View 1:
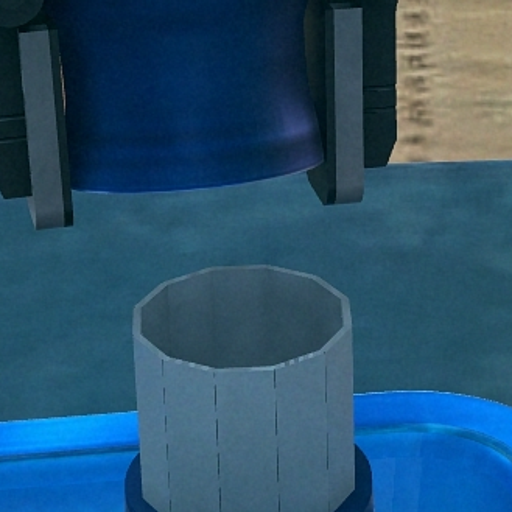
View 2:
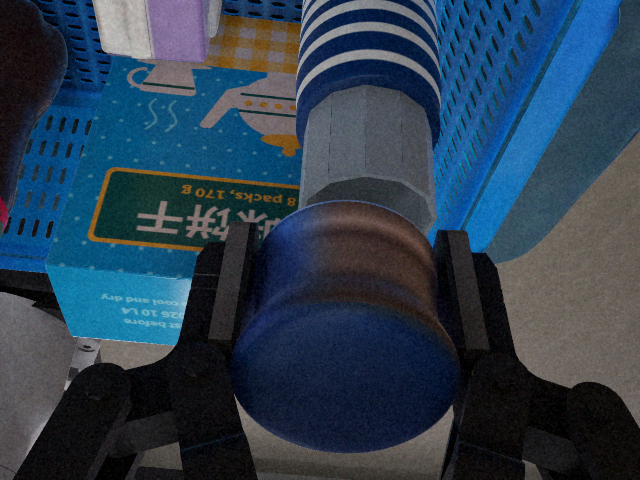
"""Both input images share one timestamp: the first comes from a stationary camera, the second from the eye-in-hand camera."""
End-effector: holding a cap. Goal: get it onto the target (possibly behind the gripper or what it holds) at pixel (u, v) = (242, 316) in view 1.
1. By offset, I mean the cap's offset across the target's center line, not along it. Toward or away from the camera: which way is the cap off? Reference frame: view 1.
Away from the camera

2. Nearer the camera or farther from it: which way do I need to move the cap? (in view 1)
Nearer the camera.

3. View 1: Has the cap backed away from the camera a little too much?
Yes

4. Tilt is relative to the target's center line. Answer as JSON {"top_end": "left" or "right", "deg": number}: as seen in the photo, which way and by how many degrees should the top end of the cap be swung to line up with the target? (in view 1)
{"top_end": "right", "deg": 3}

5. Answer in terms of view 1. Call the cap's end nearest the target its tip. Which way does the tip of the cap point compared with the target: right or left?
Right

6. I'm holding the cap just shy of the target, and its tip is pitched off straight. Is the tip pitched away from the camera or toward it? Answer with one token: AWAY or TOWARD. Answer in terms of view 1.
TOWARD

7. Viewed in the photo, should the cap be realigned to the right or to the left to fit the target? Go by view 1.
Right
